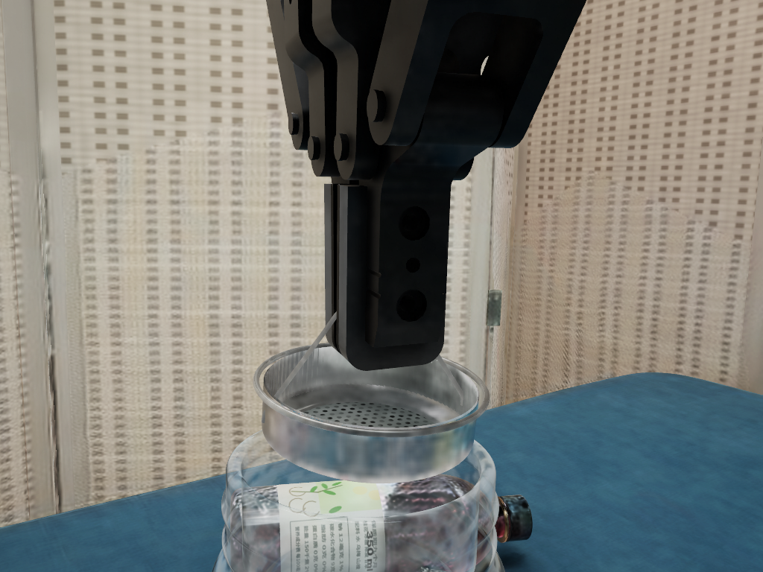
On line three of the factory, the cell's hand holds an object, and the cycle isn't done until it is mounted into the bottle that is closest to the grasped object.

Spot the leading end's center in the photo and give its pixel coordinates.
[367, 436]
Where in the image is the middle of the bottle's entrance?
[361, 455]
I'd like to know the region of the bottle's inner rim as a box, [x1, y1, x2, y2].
[241, 414, 481, 514]
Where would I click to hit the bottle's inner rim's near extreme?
[360, 515]
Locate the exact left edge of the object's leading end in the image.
[268, 429]
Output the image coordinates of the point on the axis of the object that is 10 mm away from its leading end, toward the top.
[371, 394]
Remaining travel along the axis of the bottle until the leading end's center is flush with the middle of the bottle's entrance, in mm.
4.5 mm
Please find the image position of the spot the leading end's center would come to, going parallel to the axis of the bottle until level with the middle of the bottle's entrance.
[367, 456]
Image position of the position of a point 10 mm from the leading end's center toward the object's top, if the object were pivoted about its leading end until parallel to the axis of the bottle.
[368, 393]
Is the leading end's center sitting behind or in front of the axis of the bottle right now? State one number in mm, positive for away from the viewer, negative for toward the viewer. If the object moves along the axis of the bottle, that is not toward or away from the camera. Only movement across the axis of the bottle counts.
-0.4
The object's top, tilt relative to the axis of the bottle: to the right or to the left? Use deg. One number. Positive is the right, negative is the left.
3.3
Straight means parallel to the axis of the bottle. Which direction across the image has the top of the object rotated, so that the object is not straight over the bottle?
Right
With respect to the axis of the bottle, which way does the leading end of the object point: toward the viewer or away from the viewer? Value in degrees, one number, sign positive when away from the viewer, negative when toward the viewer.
4.7
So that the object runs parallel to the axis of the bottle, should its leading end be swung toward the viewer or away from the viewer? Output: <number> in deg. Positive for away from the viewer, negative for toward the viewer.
-4.7
